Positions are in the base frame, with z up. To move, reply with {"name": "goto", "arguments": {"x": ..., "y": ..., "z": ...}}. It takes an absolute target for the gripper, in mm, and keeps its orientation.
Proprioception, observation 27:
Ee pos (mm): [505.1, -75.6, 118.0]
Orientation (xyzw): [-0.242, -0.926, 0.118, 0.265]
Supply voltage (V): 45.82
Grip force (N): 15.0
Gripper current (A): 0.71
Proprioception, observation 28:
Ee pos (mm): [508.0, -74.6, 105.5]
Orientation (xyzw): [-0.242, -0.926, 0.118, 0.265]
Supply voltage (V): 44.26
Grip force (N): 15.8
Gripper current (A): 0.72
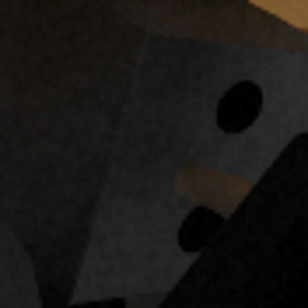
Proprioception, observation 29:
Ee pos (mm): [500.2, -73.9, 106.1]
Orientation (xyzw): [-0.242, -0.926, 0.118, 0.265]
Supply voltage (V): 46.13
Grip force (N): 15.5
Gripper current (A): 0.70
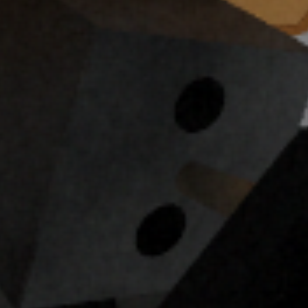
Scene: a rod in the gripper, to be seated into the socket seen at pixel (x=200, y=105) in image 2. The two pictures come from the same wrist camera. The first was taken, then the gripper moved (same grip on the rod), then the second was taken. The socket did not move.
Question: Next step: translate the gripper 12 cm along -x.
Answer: {"name": "goto", "arguments": {"x": 380.2, "y": -73.9, "z": 106.1}}

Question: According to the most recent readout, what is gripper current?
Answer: 0.70 A
